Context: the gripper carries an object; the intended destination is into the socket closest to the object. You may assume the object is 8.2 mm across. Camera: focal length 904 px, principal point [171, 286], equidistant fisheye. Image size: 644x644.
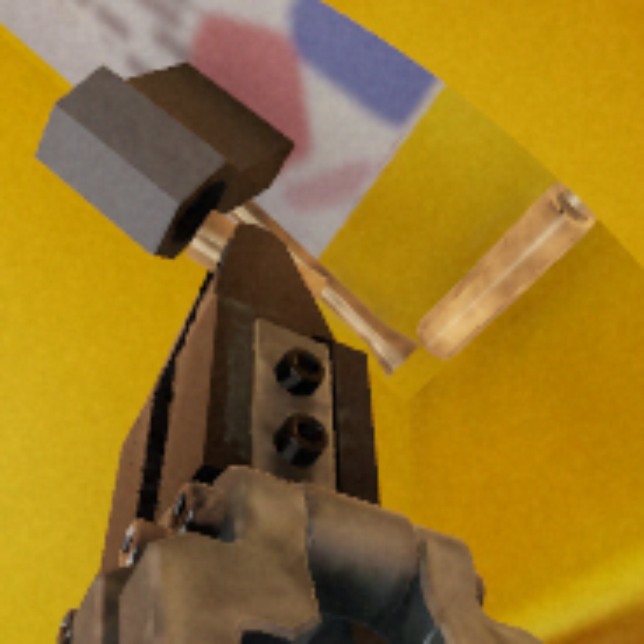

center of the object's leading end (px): [199, 232]
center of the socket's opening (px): [199, 212]
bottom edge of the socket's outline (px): [173, 244]
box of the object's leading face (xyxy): [185, 208, 213, 255]
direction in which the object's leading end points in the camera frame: [-0.85, -0.53, 0.05]
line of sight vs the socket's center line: 74°
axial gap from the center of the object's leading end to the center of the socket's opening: 1.0 mm
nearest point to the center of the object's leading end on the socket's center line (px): [204, 216]
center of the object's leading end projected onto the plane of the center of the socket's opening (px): [194, 227]
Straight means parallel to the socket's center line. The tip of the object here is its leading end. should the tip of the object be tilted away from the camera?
yes
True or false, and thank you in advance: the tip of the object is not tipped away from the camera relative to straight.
True
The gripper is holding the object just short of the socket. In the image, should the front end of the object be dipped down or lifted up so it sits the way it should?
up
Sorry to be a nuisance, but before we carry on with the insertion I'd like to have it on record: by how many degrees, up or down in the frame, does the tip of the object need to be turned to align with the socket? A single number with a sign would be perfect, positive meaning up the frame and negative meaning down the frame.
+8°
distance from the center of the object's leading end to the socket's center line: 4.1 mm
